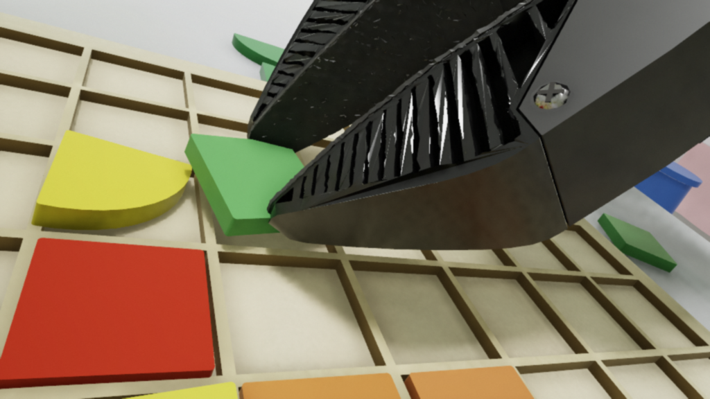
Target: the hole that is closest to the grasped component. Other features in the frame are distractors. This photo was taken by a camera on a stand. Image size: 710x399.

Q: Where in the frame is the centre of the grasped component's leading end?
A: (257, 190)
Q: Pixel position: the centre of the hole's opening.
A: (269, 209)
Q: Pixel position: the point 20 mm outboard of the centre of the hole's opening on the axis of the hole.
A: (295, 138)
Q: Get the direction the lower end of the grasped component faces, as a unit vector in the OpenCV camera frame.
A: [-0.48, 0.72, 0.50]
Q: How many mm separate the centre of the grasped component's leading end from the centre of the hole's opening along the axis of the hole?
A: 4.8 mm
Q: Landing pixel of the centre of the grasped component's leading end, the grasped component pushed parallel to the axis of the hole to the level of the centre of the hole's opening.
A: (251, 207)
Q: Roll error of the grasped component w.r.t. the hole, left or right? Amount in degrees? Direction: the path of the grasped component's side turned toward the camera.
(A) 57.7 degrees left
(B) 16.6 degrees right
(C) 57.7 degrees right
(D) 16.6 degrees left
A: B
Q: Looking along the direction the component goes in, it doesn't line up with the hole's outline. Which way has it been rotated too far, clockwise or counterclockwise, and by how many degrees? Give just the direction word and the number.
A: counterclockwise 16.6
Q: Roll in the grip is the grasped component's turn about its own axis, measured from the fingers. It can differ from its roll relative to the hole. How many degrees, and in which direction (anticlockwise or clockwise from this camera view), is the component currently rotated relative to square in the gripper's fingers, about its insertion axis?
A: 15.0°, anticlockwise
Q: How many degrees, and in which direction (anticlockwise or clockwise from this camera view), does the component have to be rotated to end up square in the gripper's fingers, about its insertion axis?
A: 15.0°, clockwise
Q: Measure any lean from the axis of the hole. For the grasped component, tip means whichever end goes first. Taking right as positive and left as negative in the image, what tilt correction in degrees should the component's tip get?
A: 6.9°
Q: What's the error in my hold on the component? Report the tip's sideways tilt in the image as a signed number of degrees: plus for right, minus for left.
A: -6.9°
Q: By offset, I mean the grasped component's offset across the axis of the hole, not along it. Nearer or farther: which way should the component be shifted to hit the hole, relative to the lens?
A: Farther
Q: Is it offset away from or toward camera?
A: Toward
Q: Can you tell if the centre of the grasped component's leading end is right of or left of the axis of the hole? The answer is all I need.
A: Left
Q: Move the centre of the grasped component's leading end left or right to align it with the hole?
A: Right
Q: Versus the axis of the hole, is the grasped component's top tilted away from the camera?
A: No
